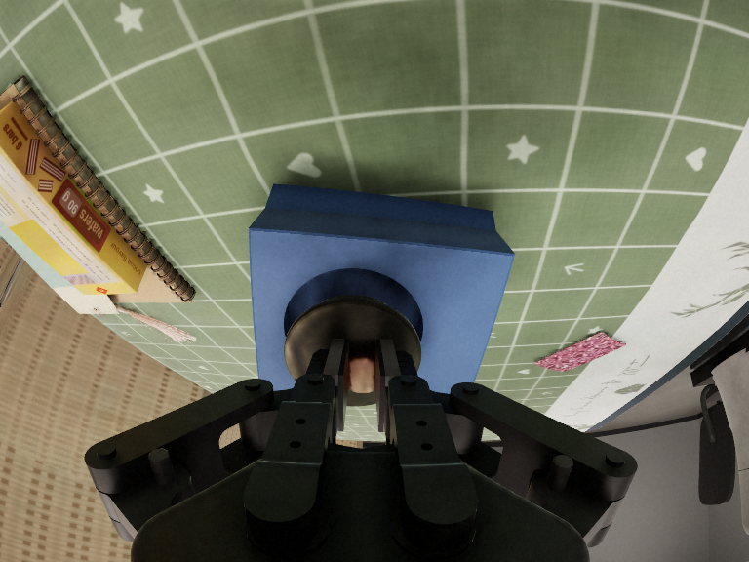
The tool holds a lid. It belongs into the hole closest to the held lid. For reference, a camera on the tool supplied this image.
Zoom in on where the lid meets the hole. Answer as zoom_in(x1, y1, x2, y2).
zoom_in(200, 190, 450, 440)
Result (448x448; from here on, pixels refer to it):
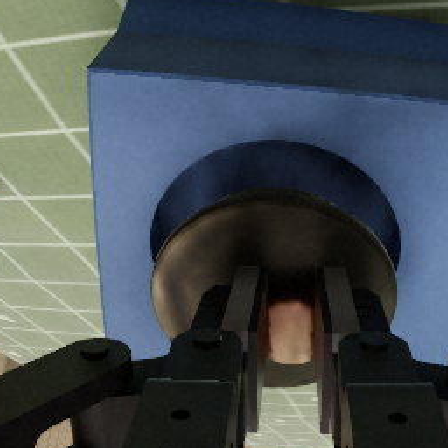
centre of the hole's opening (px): [274, 253]
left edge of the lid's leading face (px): [179, 263]
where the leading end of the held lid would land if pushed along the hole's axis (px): [275, 268]
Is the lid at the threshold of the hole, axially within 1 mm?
yes
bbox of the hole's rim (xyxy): [150, 140, 400, 344]
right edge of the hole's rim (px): [399, 259]
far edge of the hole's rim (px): [270, 344]
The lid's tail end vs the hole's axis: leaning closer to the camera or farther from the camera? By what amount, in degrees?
farther, 0.2 deg
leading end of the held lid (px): [275, 269]
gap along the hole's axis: 0.3 mm
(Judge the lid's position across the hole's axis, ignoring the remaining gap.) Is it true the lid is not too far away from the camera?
No
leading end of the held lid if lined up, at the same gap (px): [274, 254]
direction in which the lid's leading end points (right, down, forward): [-0.02, -0.48, 0.88]
